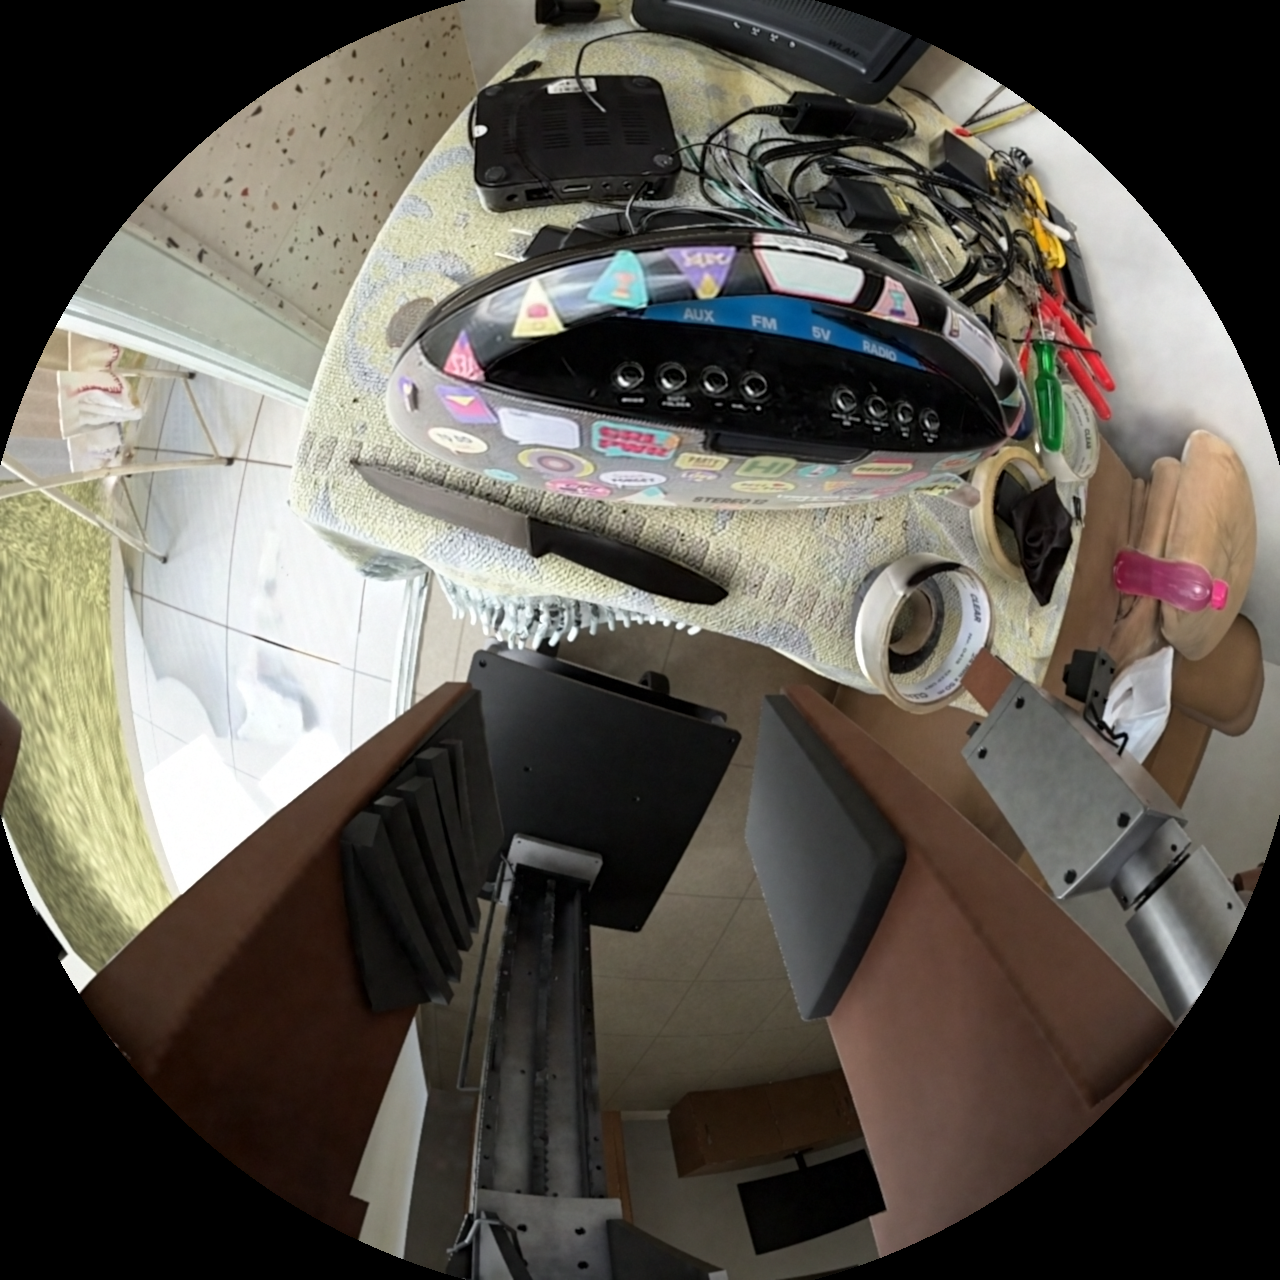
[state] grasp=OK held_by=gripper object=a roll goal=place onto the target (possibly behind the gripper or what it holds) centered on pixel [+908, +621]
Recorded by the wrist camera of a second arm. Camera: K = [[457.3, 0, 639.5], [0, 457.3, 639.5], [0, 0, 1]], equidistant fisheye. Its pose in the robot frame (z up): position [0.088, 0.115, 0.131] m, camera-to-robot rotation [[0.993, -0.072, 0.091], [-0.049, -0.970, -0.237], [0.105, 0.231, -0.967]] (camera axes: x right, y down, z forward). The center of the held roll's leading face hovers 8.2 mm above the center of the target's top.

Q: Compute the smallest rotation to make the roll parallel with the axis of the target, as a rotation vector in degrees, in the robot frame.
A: [-6, 2, 0]

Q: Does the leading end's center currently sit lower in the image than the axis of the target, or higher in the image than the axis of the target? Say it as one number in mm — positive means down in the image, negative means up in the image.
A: 1

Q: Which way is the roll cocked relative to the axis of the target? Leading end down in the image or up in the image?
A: up

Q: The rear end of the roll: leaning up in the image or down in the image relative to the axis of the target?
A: down

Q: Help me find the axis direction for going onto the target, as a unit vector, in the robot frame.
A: [0.00, 0.00, -1.00]

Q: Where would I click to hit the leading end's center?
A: (916, 625)

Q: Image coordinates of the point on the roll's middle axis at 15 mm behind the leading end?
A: (930, 632)

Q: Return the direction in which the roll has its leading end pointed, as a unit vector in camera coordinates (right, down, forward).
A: [-0.08, -0.33, 0.94]

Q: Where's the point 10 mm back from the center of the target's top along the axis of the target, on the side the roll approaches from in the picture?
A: (918, 624)

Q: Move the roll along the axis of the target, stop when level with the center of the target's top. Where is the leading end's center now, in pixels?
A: (908, 622)

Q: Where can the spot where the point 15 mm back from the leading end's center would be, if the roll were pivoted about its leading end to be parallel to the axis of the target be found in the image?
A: (931, 630)
